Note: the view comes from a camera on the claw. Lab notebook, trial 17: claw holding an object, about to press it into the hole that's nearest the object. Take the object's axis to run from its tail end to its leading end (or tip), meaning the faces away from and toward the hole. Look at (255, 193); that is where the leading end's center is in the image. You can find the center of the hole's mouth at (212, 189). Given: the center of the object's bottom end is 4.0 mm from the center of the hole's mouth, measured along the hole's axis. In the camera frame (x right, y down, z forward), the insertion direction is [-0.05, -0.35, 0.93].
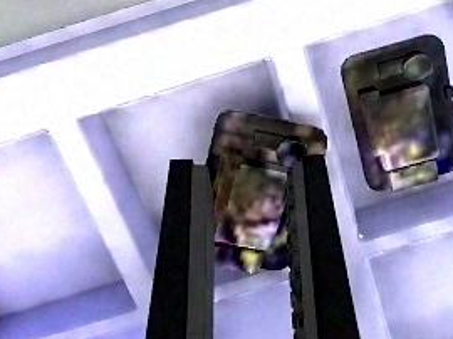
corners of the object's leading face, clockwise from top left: (219, 105), (331, 129), (286, 270), (184, 252)
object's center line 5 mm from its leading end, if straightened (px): (256, 204)
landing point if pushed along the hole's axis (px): (254, 184)
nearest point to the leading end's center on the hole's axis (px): (212, 198)

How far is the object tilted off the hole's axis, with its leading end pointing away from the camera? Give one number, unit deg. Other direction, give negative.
+1

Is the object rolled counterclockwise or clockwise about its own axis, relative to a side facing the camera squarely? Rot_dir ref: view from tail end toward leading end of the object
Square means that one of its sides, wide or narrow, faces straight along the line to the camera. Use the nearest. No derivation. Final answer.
clockwise

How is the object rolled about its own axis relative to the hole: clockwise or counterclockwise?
clockwise

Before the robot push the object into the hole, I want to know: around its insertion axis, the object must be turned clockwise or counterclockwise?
Counterclockwise

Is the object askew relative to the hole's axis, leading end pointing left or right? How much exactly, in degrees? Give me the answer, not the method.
right, 1 degree

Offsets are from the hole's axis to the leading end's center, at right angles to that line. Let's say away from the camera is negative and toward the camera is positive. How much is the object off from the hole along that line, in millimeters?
+1 mm
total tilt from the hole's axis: 1 degree
